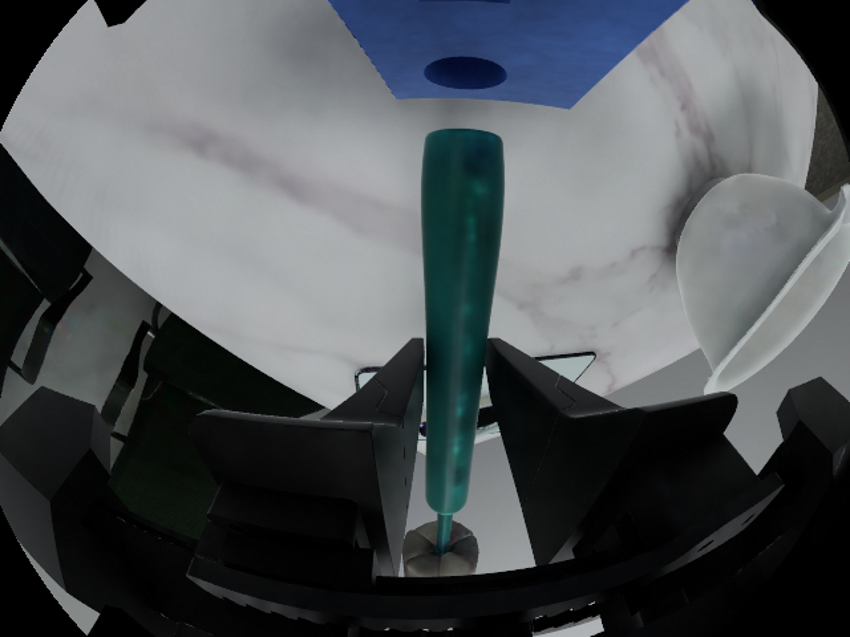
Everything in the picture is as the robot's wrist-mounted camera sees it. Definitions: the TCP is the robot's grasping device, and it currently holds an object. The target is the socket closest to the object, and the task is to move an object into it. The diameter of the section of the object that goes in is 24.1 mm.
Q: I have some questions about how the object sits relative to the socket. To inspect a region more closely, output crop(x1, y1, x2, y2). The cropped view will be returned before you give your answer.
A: crop(220, 0, 720, 500)
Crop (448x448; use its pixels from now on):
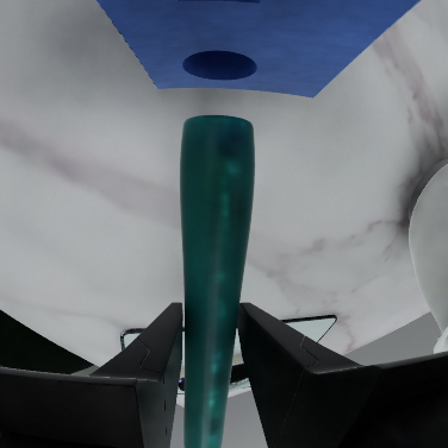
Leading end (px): (218, 120)
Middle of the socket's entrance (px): (219, 66)
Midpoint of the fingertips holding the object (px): (205, 315)
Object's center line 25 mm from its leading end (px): (217, 196)
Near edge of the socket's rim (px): (219, 50)
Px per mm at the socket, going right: 2.7
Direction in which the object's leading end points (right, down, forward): [0.00, -0.93, -0.37]
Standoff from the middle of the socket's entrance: 25.5 mm
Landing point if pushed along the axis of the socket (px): (219, 52)
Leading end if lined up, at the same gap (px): (218, 128)

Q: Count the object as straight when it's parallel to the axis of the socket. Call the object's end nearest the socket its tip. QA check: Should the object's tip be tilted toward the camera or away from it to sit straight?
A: The tip should be tilted 4° away from the camera.

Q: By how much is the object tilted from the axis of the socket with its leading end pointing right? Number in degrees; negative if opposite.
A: -1

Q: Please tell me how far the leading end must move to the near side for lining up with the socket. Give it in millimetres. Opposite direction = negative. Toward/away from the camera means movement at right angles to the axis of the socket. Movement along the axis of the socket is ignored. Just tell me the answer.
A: -12.2

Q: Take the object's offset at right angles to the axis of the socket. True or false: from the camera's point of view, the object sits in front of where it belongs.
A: True
